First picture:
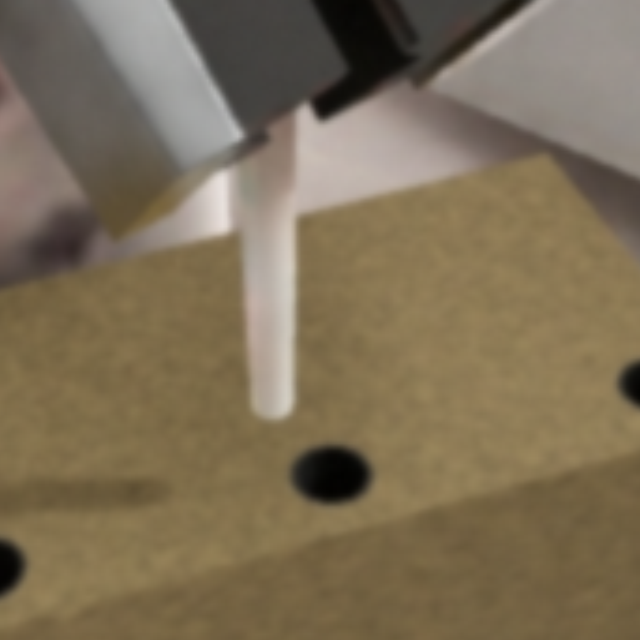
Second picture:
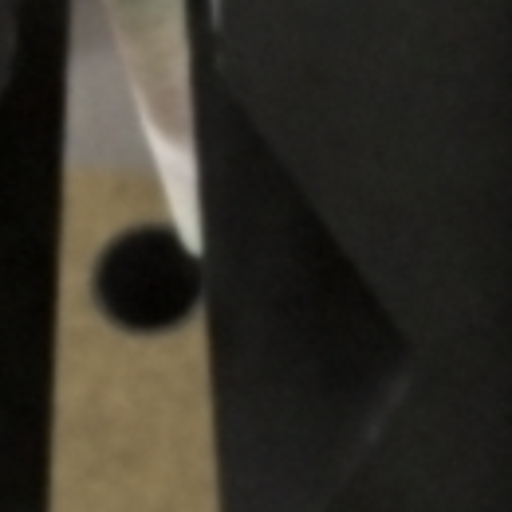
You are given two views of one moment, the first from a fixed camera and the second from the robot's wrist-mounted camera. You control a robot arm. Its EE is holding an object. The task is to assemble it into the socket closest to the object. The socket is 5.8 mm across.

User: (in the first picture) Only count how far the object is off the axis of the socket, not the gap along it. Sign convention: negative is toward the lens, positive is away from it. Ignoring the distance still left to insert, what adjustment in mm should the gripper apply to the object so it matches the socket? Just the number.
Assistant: 1.0
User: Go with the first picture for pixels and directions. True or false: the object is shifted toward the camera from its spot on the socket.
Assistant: True
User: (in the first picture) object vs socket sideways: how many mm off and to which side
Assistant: 4.6 mm, left
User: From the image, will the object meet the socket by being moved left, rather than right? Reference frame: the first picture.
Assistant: No
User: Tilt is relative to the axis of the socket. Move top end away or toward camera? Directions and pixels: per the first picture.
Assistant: away
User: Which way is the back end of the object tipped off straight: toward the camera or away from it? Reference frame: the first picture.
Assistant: The back end is tipped toward the camera.
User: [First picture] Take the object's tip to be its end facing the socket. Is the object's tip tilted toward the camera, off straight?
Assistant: No.
